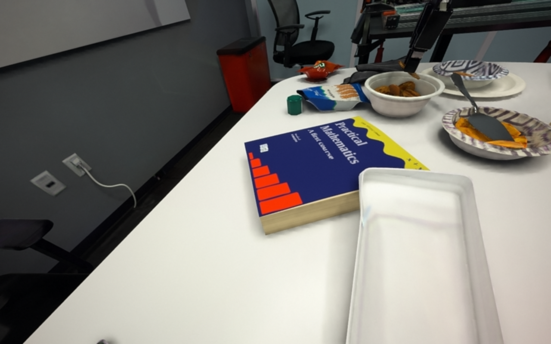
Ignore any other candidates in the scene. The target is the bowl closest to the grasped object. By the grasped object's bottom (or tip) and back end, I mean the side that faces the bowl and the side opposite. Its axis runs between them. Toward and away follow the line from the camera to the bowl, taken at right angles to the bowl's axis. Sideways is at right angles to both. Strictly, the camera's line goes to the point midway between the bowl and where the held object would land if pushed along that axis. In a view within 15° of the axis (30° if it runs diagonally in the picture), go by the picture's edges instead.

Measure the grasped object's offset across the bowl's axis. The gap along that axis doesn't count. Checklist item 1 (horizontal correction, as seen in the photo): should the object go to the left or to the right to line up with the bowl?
Left
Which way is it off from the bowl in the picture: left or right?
Right
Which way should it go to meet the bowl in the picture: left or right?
Left
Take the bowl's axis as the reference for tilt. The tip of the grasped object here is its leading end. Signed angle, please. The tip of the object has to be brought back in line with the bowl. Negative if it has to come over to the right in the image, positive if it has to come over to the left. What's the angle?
-33°
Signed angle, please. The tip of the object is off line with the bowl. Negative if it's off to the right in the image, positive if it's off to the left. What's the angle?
33°
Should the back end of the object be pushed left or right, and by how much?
Left, 33°
